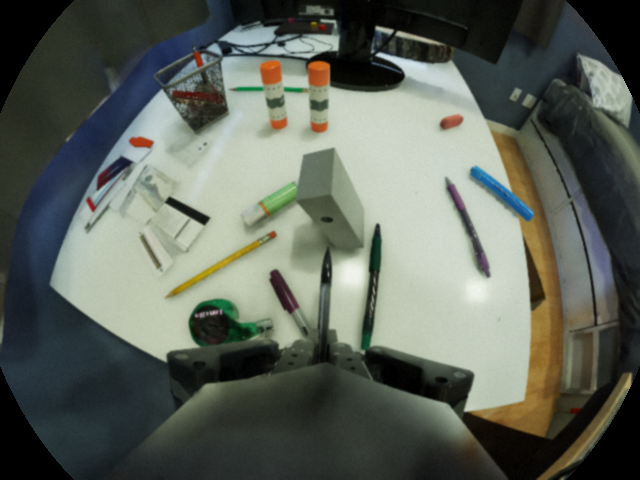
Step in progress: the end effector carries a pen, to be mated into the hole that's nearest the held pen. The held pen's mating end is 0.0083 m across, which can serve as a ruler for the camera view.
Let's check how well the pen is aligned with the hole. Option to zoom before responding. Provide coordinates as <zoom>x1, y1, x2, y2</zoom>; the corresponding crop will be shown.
<zoom>280, 190, 390, 300</zoom>
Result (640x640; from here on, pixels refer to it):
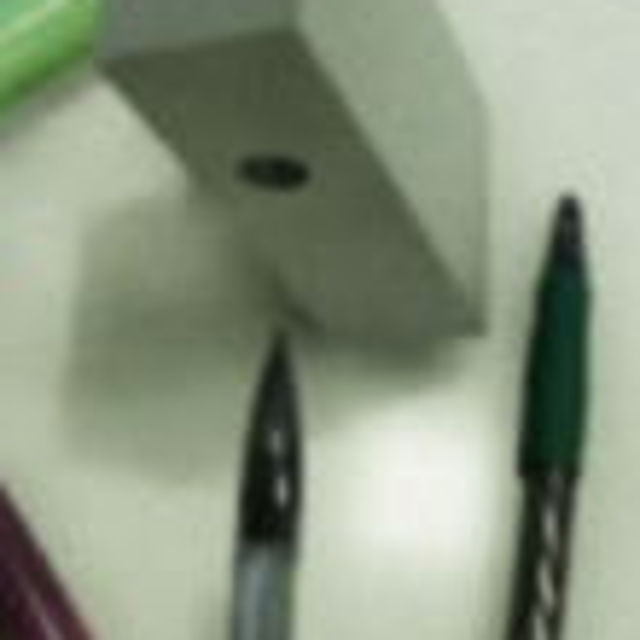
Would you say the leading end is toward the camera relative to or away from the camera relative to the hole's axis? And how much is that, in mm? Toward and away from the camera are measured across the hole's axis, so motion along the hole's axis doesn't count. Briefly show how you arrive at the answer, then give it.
Leading end at (280,333), hole at (272,173)
Gap along the axis ≈ 22.5 mm
Pushed straight in, it lands at (291,183)
Its miss has a component of 8.6 px away from the camera
Scale that way ≈ 3.44 px/mm
Offset = 8.6 / 3.44 = 2.5 mm
Final answer: away, 2.5 mm
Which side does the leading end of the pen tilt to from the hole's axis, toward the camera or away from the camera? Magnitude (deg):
toward, 4°
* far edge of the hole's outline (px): (271,189)
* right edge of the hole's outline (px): (308,175)
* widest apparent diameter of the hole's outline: 71 px
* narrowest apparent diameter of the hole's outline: 34 px
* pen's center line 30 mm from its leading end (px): (266,559)
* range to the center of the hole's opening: 18.9 cm
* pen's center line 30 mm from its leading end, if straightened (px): (262,556)
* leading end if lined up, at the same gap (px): (260,324)
